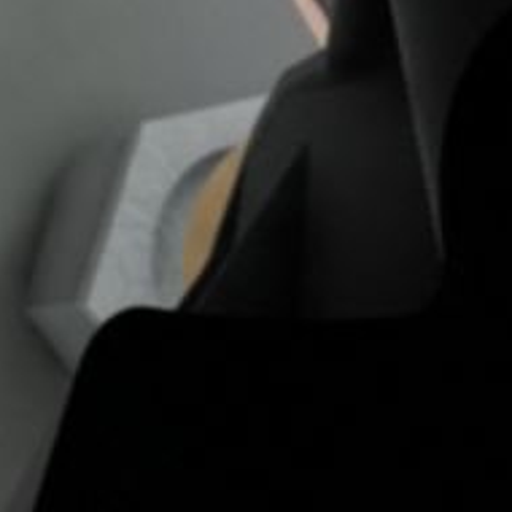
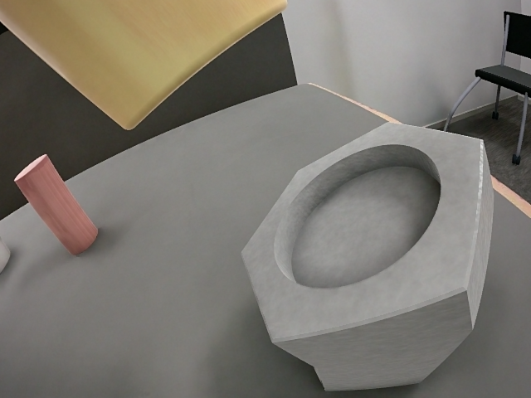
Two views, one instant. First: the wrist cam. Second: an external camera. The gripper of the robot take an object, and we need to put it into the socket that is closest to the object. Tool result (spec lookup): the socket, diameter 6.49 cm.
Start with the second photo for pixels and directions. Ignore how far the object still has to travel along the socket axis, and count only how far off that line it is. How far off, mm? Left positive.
8.2 mm
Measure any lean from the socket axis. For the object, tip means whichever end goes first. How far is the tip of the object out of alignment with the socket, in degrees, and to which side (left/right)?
2.0 degrees, left
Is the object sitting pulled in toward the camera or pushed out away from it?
Pushed out away from the camera, 3.2 mm.
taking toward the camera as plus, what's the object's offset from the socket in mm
-3.2 mm
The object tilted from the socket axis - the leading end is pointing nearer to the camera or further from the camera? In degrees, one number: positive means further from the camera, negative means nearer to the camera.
5.4
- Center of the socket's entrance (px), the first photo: (260, 252)
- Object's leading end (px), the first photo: (309, 258)
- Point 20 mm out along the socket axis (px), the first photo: (282, 251)
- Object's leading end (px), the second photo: (205, 64)
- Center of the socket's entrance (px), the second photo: (349, 204)
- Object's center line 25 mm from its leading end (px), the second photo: (152, 2)
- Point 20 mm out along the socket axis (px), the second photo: (319, 161)
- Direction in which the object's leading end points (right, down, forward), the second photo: [0.57, 0.66, 0.49]
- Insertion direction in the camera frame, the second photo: [0.61, 0.68, 0.40]
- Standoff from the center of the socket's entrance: 63.7 mm
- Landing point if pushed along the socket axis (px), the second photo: (327, 214)
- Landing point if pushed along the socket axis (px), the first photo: (232, 260)
